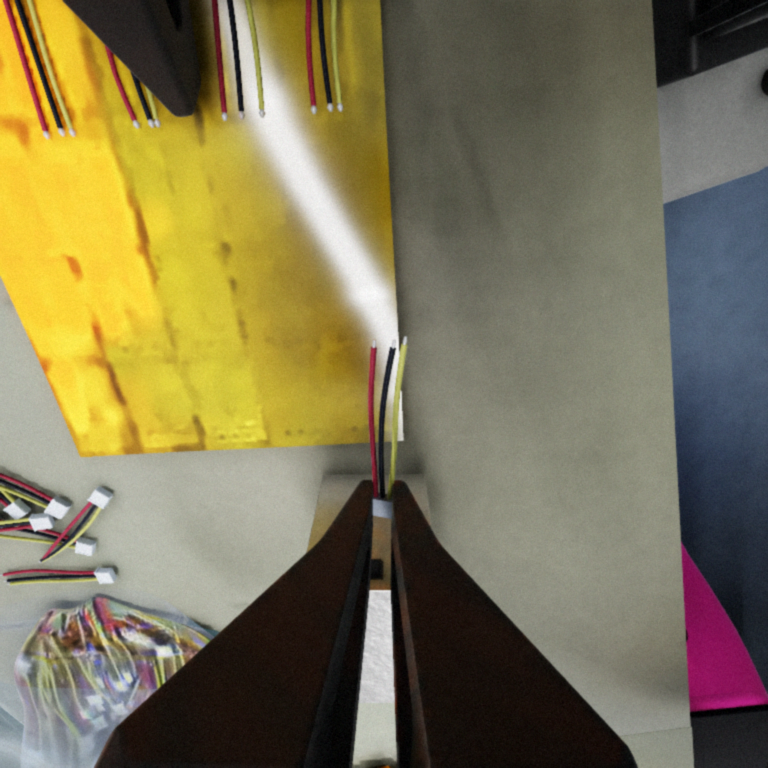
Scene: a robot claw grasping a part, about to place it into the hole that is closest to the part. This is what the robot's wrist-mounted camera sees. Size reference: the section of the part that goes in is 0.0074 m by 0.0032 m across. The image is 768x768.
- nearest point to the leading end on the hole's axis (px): [359, 515]
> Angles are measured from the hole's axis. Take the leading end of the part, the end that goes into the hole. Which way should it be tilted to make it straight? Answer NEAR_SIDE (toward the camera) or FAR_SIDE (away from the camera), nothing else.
NEAR_SIDE
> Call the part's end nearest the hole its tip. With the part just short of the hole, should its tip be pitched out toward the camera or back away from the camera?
Out toward the camera
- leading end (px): [382, 514]
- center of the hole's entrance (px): [362, 568]
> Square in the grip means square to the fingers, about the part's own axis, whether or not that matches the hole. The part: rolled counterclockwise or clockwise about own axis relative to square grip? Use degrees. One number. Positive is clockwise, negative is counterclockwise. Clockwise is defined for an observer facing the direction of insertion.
11.7
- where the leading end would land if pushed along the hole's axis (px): [382, 567]
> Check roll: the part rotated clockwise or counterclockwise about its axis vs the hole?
clockwise
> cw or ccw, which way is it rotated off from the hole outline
cw
